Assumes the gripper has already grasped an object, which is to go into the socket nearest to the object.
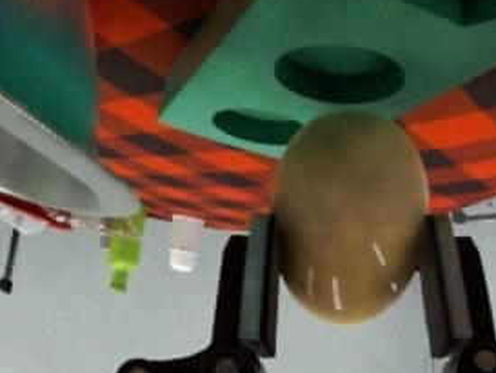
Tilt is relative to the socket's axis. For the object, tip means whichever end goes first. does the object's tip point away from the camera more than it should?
no
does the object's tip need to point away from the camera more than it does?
yes
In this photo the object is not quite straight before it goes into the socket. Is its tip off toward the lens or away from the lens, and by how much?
Toward the lens, 19.2°
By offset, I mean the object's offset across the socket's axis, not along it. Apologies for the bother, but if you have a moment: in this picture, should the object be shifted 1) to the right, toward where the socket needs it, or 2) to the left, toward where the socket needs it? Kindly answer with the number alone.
2
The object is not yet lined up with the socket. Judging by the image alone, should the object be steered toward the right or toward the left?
Toward the left
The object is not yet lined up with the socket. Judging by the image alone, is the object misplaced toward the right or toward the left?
Toward the right
